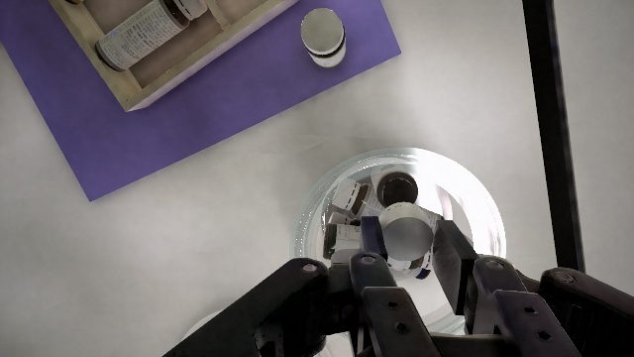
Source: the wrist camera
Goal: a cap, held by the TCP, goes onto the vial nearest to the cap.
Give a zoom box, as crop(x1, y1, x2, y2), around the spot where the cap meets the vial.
crop(350, 170, 460, 280)
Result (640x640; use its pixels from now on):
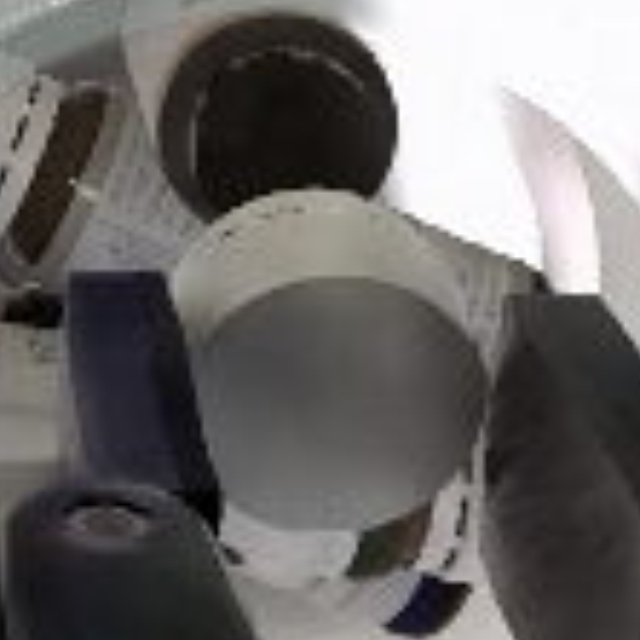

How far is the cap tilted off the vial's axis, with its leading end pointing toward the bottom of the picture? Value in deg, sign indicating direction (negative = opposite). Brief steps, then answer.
Leading end at (305, 312)
10 mm back along its center line: (324, 383)
If it were straight, that would be at (324, 354)
The difference has a component of 29.2 px toward the bottom of the picture
At about 13.63 px/mm, that's 29.2 / 13.63 = 2.1 mm
Its tail end leans asin(2.1 / 10) = 12° that way, so its leading end points toward the top of the picture
Answer: -12

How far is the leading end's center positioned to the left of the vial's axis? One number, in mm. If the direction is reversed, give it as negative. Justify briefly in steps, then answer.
Leading end at (305, 312), vial at (289, 152)
Gap along the axis ≈ 50.4 mm
Pushed straight on, it lands at (233, 154)
Its miss has a component of 56.7 px to the left
Scale that way ≈ 10.58 px/mm
Offset = 56.7 / 10.58 = 5.4 mm
Answer: 5.4
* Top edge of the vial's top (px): (293, 58)
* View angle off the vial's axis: 15°
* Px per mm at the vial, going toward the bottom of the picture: 10.2
